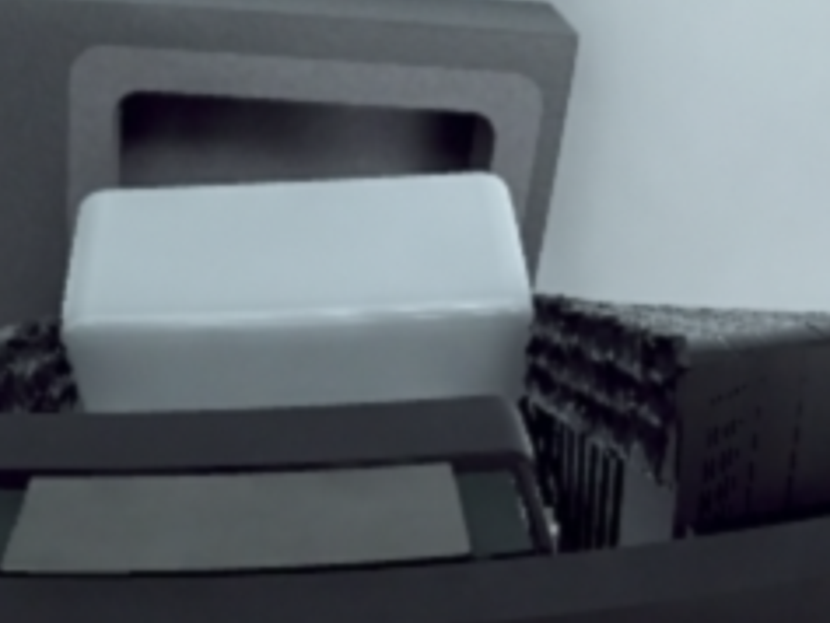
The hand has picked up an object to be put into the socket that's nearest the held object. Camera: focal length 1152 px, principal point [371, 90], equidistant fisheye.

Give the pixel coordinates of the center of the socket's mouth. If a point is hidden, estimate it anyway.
[293, 272]

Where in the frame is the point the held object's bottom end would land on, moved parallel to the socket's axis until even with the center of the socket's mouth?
[297, 277]

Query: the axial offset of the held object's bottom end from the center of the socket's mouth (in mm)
14.5 mm

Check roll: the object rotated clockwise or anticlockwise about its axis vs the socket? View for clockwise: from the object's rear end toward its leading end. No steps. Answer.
Anticlockwise

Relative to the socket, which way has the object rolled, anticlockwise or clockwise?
Anticlockwise

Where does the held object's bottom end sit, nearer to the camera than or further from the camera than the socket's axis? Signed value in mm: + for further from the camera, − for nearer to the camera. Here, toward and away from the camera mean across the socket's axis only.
1.0

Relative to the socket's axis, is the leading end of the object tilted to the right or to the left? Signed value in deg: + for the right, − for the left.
2.9

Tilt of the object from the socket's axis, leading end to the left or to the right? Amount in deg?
Right, 2.9°

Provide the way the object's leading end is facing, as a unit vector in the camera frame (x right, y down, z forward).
[-0.07, -0.61, 0.79]

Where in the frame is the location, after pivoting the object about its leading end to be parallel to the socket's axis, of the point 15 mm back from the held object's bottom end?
[307, 379]

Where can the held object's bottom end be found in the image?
[302, 324]

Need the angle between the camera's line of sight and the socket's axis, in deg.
29.3°

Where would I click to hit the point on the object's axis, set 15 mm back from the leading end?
[305, 402]

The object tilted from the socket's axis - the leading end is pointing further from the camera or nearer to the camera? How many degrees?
Nearer, 17.6°

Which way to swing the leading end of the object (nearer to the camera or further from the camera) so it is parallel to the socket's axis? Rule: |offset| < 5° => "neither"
Further

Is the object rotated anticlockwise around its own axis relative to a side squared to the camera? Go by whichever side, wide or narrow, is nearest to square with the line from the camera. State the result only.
Yes
